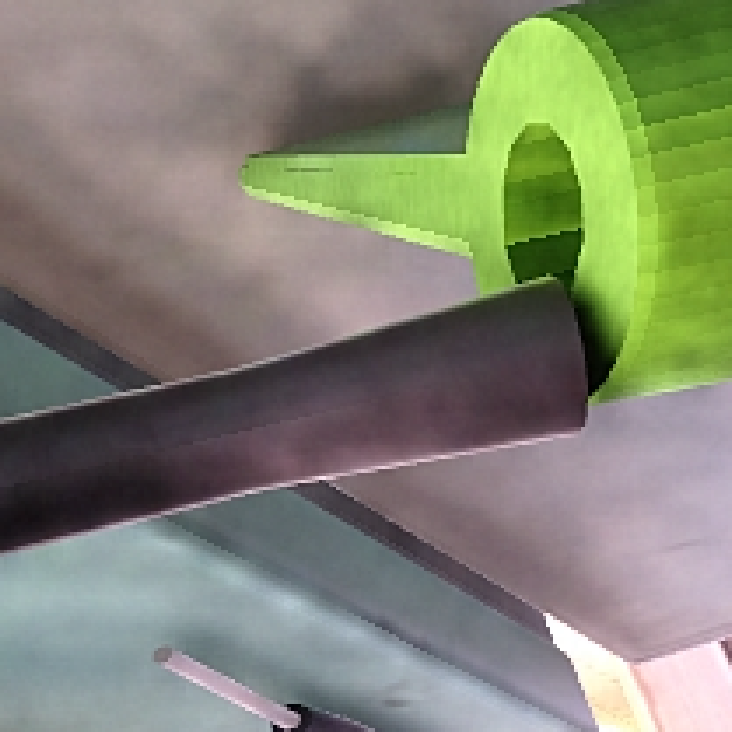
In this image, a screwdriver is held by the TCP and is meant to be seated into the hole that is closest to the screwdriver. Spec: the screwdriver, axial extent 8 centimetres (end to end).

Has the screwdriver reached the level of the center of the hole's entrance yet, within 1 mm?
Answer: Yes
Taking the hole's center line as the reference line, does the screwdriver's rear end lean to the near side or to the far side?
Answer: Far side
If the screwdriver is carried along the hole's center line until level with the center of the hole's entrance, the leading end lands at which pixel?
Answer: (581, 351)
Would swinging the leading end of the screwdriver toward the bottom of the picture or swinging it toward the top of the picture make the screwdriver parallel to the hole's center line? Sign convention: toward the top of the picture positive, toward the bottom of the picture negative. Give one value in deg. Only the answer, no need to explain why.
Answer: -1
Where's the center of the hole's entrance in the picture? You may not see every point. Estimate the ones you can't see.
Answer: (540, 218)
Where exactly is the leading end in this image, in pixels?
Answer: (563, 354)
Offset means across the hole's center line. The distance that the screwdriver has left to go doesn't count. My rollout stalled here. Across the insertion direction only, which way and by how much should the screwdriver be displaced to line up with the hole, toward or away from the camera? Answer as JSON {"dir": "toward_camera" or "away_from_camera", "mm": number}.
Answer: {"dir": "away_from_camera", "mm": 2.5}
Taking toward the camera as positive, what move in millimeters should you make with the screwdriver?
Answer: -2.5 mm
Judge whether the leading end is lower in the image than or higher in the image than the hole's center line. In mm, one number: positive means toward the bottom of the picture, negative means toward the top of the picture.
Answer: +6.4
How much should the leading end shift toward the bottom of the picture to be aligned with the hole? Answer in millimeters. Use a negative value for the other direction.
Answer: -6.4
